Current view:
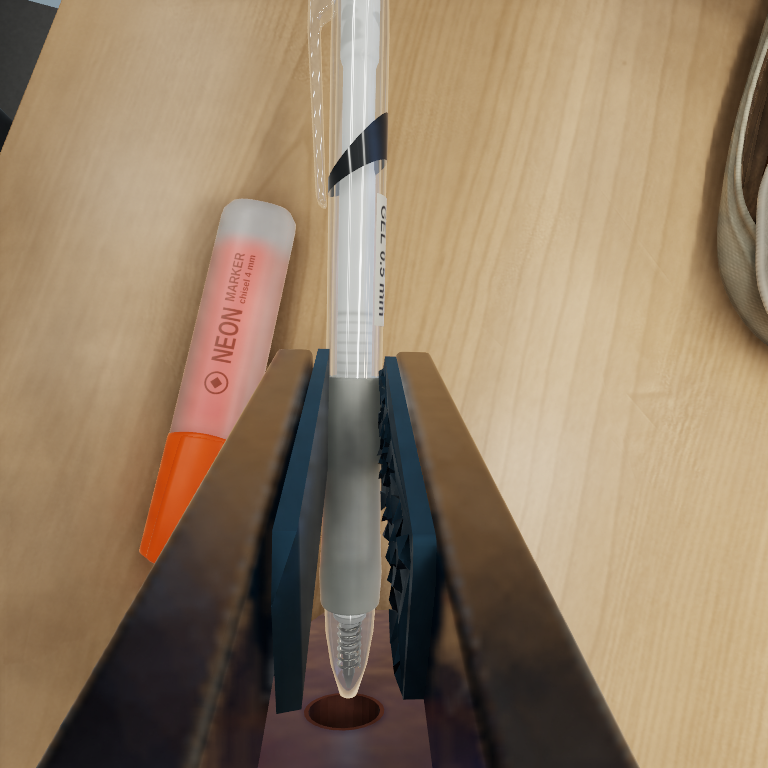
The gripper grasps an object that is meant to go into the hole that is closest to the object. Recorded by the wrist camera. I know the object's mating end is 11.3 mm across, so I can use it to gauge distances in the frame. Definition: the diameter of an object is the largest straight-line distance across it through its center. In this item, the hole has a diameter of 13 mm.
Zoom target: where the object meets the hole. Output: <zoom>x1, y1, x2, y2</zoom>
<zoom>160, 450, 470, 760</zoom>
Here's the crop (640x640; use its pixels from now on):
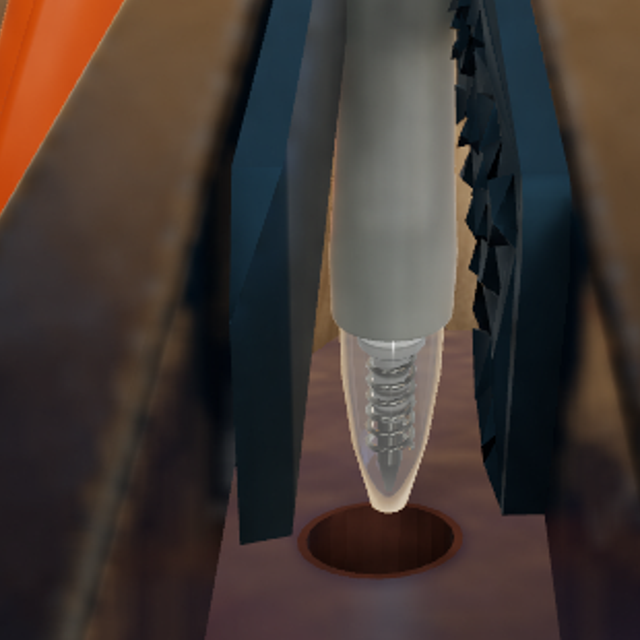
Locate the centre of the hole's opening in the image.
[380, 537]
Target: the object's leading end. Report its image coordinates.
[388, 501]
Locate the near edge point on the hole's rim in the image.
[379, 574]
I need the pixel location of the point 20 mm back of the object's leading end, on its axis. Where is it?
[392, 286]
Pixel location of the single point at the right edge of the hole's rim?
[454, 535]
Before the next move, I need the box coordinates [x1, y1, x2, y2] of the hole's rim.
[306, 504, 454, 574]
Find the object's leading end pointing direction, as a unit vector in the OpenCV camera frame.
[-0.02, 1.00, 0.07]
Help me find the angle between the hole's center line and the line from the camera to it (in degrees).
66
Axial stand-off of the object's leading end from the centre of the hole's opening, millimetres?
2 mm
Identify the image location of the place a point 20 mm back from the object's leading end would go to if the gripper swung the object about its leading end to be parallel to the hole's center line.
[391, 270]
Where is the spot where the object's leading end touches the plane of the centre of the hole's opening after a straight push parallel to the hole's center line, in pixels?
[388, 526]
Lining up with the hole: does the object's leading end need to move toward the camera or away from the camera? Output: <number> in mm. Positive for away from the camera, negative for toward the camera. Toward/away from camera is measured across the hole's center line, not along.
-2
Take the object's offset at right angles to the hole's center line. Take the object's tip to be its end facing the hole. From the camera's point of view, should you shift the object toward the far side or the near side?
The near side
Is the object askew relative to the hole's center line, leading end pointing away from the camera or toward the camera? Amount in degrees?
12° away
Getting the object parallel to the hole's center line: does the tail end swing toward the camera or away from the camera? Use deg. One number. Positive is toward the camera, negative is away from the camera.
-12
